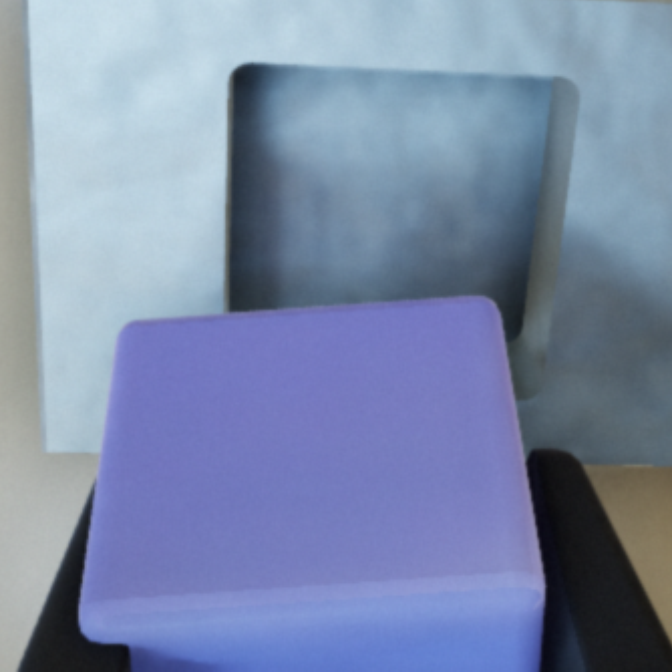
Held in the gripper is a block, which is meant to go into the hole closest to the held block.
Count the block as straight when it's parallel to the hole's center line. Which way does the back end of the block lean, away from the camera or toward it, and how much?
Away from the camera, 19 degrees.
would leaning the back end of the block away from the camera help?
no
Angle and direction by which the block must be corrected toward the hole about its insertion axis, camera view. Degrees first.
8° clockwise
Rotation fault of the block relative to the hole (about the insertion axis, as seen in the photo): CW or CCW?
CCW
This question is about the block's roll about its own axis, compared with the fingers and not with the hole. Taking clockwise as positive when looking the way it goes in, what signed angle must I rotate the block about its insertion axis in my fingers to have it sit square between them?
8°
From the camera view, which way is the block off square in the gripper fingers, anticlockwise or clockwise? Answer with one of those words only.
anticlockwise
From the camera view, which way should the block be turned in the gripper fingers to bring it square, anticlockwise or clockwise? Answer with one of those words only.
clockwise
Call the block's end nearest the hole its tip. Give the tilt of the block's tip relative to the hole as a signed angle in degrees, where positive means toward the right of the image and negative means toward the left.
+2°
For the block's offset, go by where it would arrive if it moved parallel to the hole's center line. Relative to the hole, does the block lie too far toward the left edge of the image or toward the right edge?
It lies too far toward the left edge.
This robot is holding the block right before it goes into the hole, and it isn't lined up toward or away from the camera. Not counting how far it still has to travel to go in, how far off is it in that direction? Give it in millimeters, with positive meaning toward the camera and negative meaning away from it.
-10 mm
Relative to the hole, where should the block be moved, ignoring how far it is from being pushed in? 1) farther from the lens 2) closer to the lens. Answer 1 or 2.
2
